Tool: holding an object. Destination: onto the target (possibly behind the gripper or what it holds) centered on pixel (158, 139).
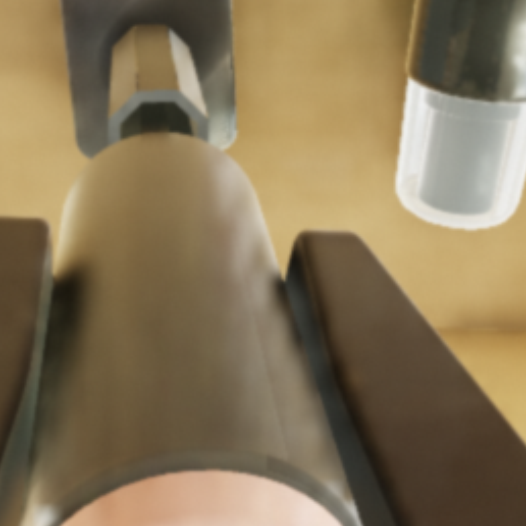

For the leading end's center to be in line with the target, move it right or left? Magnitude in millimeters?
0.5 mm right

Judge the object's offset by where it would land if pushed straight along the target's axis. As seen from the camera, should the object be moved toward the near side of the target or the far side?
far

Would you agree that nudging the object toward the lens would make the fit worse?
Yes

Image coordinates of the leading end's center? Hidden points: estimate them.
(162, 227)

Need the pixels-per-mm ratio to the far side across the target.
7.9

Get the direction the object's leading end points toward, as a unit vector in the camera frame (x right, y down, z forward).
[-0.11, -0.39, 0.91]

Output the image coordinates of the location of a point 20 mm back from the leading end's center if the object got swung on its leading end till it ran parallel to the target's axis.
(172, 344)

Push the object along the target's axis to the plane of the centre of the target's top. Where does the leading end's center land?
(152, 114)
